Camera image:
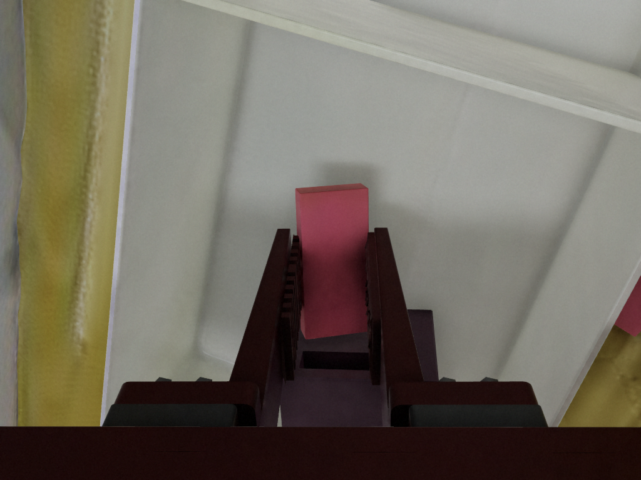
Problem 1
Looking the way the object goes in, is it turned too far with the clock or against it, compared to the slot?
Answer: Against it
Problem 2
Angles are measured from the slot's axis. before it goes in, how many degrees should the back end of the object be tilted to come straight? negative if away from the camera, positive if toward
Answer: +7.1°
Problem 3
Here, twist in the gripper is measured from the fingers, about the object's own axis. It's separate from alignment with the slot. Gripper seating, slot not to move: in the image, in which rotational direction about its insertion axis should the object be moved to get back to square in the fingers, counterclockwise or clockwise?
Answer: Clockwise
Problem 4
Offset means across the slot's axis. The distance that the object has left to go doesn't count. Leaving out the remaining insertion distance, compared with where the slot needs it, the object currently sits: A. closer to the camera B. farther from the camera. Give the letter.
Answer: B
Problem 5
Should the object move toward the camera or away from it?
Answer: toward
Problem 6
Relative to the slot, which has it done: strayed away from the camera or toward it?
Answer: away
